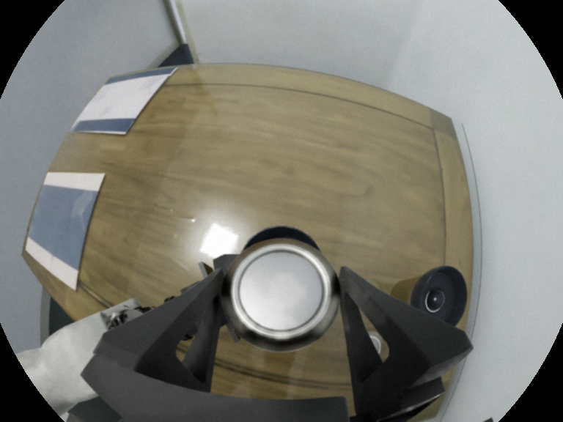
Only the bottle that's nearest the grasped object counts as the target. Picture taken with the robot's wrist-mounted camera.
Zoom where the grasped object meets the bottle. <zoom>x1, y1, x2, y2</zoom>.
<zoom>160, 150, 360, 350</zoom>
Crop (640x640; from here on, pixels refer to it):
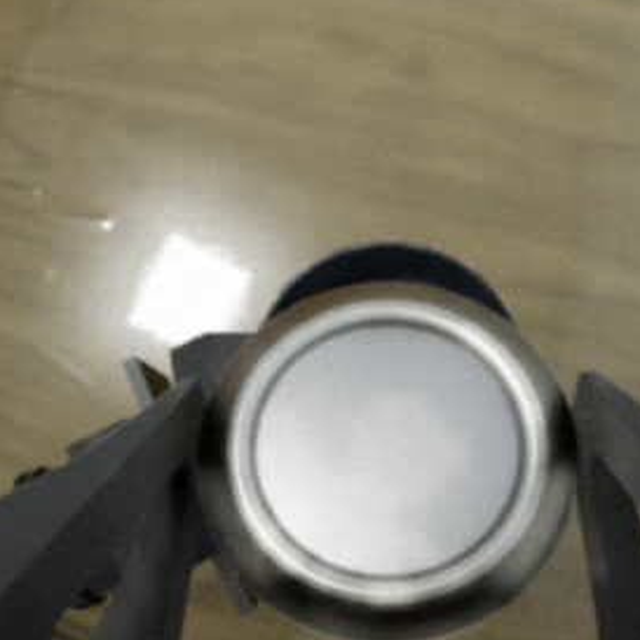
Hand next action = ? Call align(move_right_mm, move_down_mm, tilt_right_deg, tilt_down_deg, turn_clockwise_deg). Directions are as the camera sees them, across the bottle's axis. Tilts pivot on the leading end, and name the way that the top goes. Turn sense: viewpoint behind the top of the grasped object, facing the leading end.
align(-0.4, -16.3, 0, 17, 0)
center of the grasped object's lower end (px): [387, 461]
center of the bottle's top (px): [387, 376]
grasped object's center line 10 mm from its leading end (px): [387, 448]
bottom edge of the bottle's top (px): [387, 516]
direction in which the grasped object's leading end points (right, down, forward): [0.00, 0.58, 0.82]
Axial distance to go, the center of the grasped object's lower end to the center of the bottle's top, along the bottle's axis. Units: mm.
Unclear when looking along the axis: probably 14 to 29 mm. A look from the side would settle it.
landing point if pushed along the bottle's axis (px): [389, 453]
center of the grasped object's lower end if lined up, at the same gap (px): [385, 367]
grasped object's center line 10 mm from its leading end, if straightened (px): [386, 466]
